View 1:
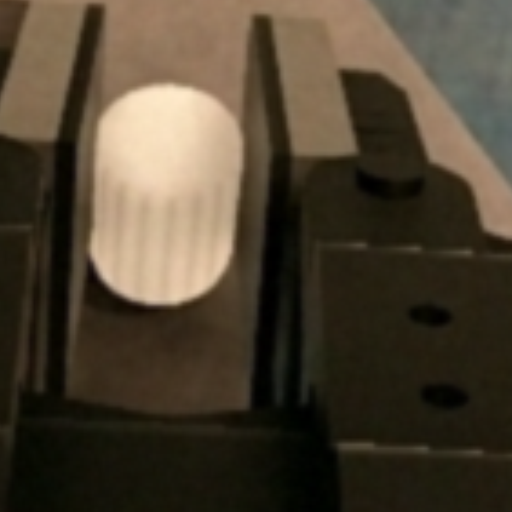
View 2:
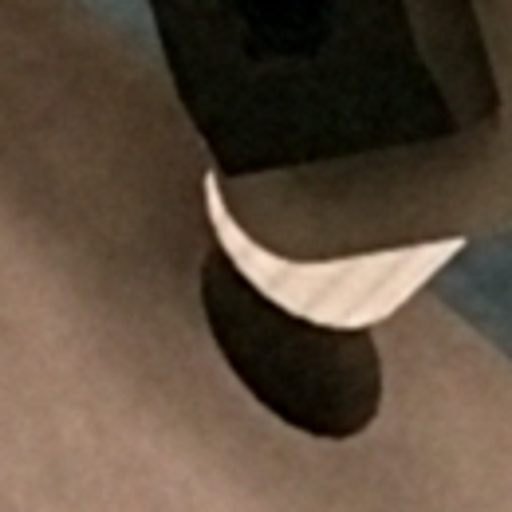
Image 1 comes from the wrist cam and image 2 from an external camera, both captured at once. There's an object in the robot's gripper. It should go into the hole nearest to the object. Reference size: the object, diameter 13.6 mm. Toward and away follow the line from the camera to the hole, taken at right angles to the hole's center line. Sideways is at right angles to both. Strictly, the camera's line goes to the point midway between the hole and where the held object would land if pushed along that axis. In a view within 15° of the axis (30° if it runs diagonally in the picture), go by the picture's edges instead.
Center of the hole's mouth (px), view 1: x=125, y=259
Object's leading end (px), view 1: x=159, y=253
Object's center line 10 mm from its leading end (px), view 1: x=164, y=190
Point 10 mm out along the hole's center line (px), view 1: x=131, y=189
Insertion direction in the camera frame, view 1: [-0.11, 0.75, 0.65]
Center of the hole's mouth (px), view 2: x=293, y=332
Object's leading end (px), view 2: x=291, y=243
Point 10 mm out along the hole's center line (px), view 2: x=407, y=250
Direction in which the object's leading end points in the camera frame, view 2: [-0.64, 0.59, 0.49]
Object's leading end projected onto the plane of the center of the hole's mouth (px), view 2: x=226, y=291
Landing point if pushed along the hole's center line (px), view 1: x=155, y=293
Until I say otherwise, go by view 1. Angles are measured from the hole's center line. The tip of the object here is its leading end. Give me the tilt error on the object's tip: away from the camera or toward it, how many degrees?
Away from the camera, 7°
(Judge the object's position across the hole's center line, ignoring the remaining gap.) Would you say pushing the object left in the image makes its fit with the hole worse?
No
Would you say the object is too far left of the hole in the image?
No
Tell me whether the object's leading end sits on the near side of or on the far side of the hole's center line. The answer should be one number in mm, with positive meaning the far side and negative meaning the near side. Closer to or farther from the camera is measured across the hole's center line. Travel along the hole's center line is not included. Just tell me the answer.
-4.2
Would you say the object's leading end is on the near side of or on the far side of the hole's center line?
Near side
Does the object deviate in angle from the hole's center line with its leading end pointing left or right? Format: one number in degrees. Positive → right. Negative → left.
0
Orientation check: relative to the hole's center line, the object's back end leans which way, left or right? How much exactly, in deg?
0 degrees
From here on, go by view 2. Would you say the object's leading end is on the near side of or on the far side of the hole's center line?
Near side
